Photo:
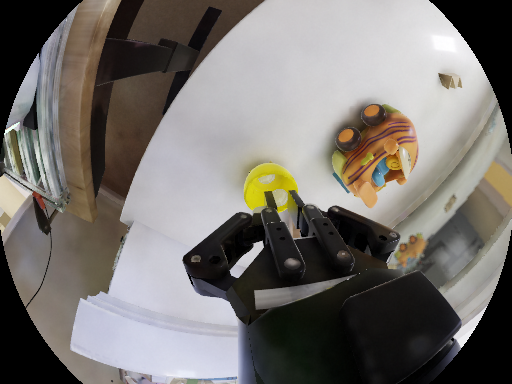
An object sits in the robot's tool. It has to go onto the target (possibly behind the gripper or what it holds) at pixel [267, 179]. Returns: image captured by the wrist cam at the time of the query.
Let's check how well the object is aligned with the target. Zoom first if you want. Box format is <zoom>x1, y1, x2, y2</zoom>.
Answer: <zoom>230, 130, 330, 230</zoom>
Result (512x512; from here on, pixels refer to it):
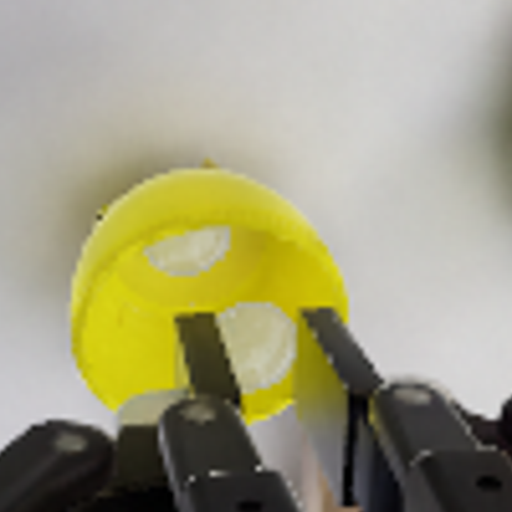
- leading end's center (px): (247, 339)
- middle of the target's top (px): (190, 251)
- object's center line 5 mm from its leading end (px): (251, 355)
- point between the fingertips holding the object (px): (251, 359)
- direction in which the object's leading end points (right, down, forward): [-0.07, -0.58, 0.81]
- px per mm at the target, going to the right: 4.5
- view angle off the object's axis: 39°
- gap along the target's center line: 33.8 mm
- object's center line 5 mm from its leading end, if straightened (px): (252, 356)
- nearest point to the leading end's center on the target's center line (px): (217, 350)
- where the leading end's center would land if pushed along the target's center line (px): (216, 241)
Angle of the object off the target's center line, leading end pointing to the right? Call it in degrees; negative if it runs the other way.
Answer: 1
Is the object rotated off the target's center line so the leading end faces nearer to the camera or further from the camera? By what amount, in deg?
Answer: further, 3°
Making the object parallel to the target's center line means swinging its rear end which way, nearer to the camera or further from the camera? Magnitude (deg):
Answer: further, 3°
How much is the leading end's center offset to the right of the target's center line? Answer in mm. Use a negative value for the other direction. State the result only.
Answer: 6.2
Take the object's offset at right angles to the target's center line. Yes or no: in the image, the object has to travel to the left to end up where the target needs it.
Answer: Yes
